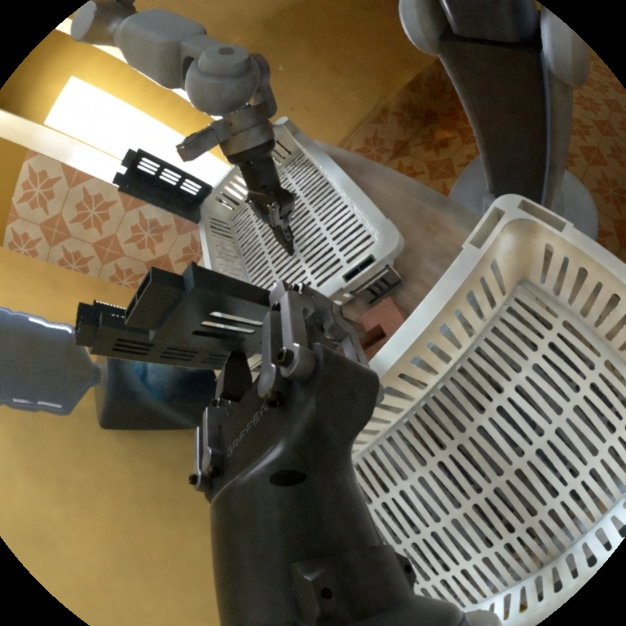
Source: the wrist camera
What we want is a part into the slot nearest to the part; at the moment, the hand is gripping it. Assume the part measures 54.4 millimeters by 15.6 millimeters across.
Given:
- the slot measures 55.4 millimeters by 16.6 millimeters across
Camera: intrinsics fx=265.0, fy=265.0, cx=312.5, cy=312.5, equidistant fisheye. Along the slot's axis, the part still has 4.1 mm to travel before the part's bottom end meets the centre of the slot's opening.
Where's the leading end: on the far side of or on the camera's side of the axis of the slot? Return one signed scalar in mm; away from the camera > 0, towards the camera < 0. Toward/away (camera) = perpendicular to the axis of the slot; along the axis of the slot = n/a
11.7

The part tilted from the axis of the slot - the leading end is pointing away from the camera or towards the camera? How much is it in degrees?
away, 2 degrees

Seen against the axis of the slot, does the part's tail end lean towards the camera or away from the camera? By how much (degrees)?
towards, 2 degrees

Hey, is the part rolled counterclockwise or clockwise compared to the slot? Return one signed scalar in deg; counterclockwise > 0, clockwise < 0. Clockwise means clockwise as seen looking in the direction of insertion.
-2

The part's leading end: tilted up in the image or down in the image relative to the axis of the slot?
up

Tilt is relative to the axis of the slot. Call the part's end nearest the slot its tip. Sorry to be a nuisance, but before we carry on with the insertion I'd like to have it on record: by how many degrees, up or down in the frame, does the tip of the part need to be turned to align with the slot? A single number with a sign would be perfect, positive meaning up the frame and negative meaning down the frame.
-2°
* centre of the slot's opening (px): (362, 343)
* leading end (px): (351, 343)
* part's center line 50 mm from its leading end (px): (329, 338)
